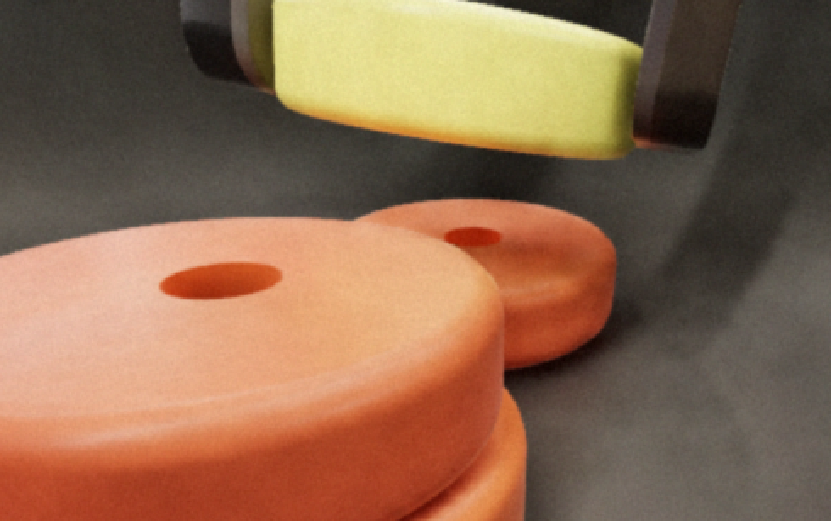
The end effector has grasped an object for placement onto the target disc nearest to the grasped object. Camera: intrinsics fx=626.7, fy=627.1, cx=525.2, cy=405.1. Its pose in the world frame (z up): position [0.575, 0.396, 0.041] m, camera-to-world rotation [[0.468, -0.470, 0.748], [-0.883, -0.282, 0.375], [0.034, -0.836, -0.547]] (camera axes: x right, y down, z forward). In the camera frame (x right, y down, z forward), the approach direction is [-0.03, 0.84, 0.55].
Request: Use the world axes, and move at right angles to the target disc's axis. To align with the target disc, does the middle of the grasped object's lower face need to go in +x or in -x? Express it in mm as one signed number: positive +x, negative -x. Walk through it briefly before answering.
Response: Move right ≈ 1.3 mm, along [0.54, -0.84, 0.00]
Move away from the camera ≈ 6.6 mm, along [0.84, 0.54, 0.00]
x: 1.3 × 0.54 + 6.6 × 0.84 = 6.2 mm
=> 6.2

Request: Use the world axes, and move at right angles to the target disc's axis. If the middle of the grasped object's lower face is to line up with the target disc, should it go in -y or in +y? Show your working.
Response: Move right ≈ 1.3 mm, along [0.54, -0.84, 0.00]
Move away from the camera ≈ 6.6 mm, along [0.84, 0.54, 0.00]
y: 1.3 × -0.84 + 6.6 × 0.54 = 2.5 mm
=> +y

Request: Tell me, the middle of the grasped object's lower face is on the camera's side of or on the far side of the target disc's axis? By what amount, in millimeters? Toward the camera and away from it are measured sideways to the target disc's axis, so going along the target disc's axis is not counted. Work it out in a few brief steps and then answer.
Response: Bottom at [461, 132], target disc at [474, 233]
Gap along the axis ≈ 13.2 mm
Pushed straight on, it lands at [463, 250]
Its miss has a component of 17.4 px towards the camera
Scale that way ≈ 2.65 px/mm
Offset = 17.4 / 2.65 = 6.6 mm
=> 6.6 mm to the camera's side

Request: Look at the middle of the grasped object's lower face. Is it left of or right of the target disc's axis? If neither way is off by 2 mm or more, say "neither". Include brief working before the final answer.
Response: Bottom at [461, 132], target disc at [474, 233]
Gap along the axis ≈ 13.2 mm
Pushed straight on, it lands at [463, 250]
Its miss has a component of 10.3 px left
Scale that way ≈ 8.06 px/mm
Offset = 10.3 / 8.06 = 1.3 mm
=> neither

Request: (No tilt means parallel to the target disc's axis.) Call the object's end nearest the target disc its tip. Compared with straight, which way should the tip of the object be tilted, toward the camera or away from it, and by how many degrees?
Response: Away from the camera, 7°

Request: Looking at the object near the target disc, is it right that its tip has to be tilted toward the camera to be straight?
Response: No

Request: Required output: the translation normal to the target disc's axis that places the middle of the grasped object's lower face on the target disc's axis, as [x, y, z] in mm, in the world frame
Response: [6.2, 2.5, 0.0]

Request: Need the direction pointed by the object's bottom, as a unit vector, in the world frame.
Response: [-0.16, 0.04, -0.99]
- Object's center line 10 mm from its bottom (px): [471, 26]
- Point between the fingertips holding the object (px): [461, 134]
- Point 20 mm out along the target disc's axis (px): [472, 56]
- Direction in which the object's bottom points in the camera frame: [-0.14, 0.89, 0.43]
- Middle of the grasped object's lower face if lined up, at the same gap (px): [472, 122]
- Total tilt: 9°
